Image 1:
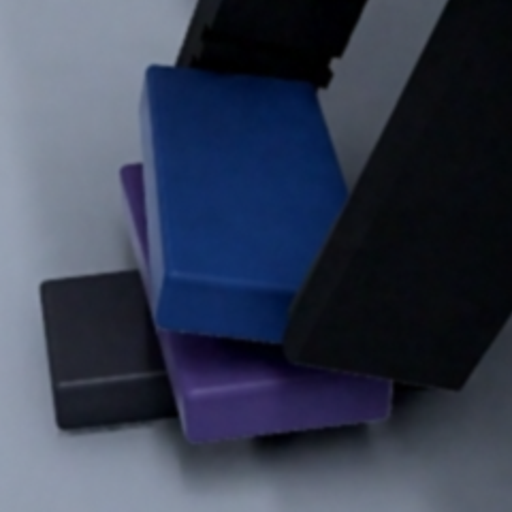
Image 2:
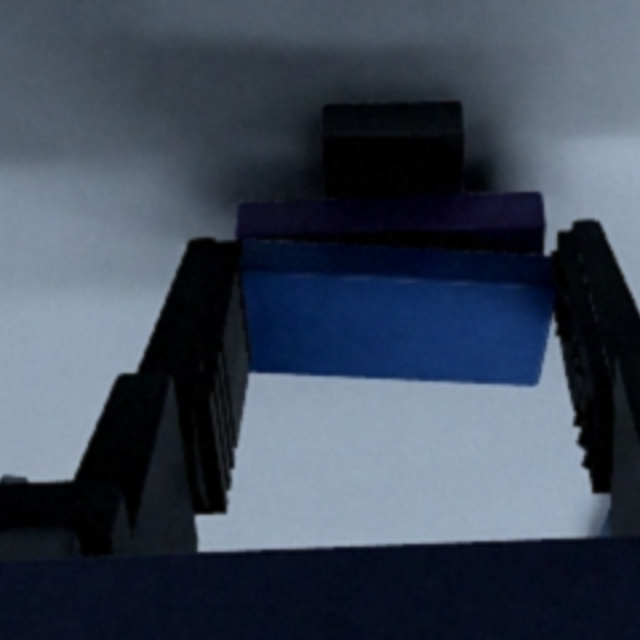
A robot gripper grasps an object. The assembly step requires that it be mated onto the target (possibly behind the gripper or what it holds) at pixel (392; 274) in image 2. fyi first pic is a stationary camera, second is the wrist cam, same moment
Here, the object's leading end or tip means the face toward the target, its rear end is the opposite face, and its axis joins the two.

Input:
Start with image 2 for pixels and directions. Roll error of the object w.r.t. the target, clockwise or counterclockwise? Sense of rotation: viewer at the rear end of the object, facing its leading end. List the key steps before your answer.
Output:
Across its leading end, its midline runs from (239, 290) to (544, 306)
Matched to the target, that would run from (240, 304) to (545, 291)
So it's rolled about 7° clockwise
So: Clockwise

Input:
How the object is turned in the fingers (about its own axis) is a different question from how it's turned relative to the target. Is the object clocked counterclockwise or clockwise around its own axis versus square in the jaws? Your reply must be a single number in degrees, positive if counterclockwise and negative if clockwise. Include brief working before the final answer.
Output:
Across its leading end, its midline runs from (239, 290) to (544, 306)
Square in the fingers, that would run from (240, 305) to (545, 291)
So it's rolled about 7° clockwise
So: -7

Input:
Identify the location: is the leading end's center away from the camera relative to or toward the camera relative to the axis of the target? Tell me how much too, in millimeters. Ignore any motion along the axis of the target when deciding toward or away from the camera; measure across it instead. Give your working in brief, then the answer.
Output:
Image 2: leading end at (392, 298), target at (392, 274)
Image 1: leading end at (237, 218), target at (238, 251)
Let g be the gap along the axis, d the offset away from image 2's camera, and s the offset to the right in image 2
s ≈ 0.0 mm
In image 2 it looks 3.4 mm out along the axis: 0.8 g + 0.6 d = 3.4
In image 1 it looks -0.1 mm across the axis (right is positive): -0.98 d + 0.17 s = -0.1
Solving: g = 4.2 mm, d = 0.1 mm
So: Away, 0.1 mm

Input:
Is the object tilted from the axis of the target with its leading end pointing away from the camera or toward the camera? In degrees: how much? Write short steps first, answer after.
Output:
Leading end at (392, 298)
10 mm back along its center line: (393, 347)
If it were straight, that would be at (393, 358)
The difference has a component of 9.0 px toward the camera
At about 4.12 px/mm, that's 9.0 / 4.12 = 2.2 mm
Its rear end leans asin(2.2 / 10) = 13° that way, so its leading end points away from the camera
So: Away, 13 deg
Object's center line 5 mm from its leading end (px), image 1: (246, 178)
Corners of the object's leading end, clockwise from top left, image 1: (137, 111), (301, 130), (368, 358), (153, 332)
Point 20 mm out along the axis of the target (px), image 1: (234, 85)
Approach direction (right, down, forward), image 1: [0.14, 0.83, 0.53]
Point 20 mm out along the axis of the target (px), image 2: (394, 394)
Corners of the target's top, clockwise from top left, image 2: (231, 235), (548, 224), (541, 309), (249, 319)
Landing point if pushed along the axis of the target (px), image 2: (392, 274)
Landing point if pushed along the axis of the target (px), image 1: (237, 251)
